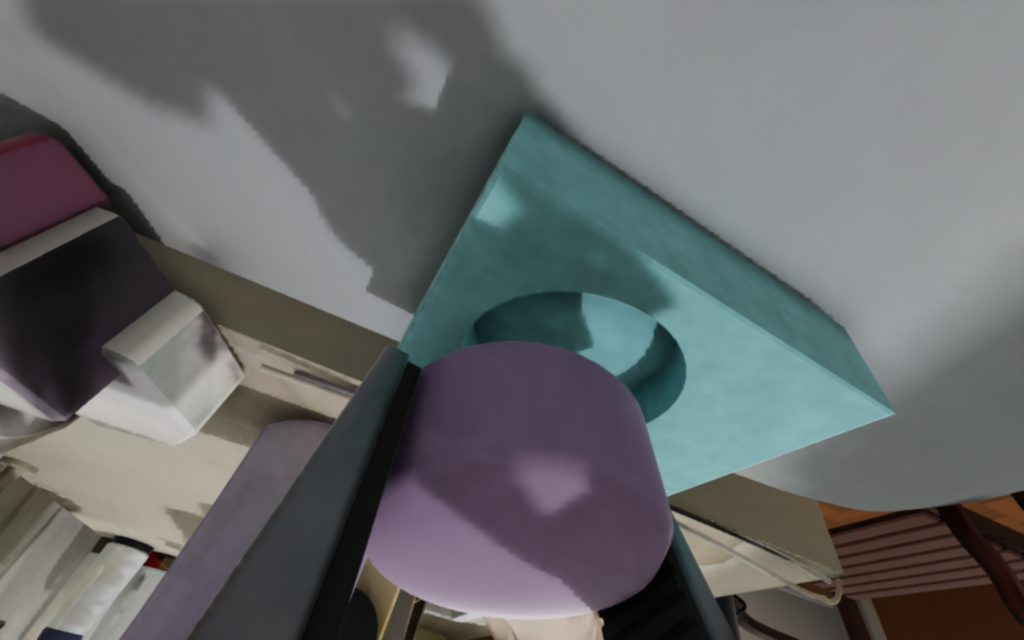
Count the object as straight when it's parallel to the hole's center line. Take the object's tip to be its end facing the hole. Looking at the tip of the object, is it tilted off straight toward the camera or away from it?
Away

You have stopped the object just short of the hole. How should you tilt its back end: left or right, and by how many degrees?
Left, 7°

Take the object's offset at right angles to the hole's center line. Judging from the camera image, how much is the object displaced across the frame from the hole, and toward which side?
10.1 mm toward the left

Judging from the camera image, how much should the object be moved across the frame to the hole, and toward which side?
10.1 mm toward the right
